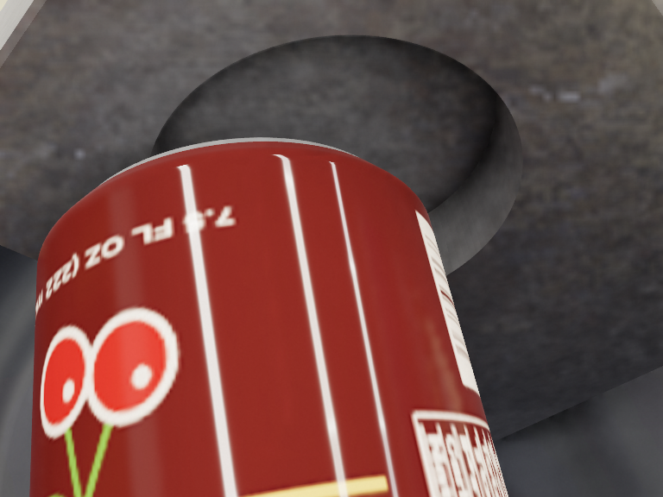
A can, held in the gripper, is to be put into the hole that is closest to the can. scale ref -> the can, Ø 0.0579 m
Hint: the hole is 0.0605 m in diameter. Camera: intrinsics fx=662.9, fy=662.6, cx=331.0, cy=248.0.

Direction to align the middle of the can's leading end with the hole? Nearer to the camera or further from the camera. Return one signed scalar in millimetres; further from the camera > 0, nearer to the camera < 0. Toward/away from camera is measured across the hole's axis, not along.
-0.3
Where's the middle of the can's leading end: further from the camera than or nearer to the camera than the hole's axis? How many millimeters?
Further, 0.3 mm
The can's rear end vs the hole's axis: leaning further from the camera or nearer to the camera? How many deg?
Further, 13°
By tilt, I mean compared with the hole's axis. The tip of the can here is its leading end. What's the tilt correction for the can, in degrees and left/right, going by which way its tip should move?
5° right
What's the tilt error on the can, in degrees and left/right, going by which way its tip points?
5° left
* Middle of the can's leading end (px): (240, 235)
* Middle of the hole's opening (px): (337, 201)
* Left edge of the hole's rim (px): (150, 211)
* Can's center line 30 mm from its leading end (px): (264, 425)
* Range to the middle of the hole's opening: 10.9 cm
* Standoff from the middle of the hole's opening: 6.2 mm
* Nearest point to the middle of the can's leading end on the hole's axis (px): (340, 228)
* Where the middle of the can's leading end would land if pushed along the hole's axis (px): (240, 207)
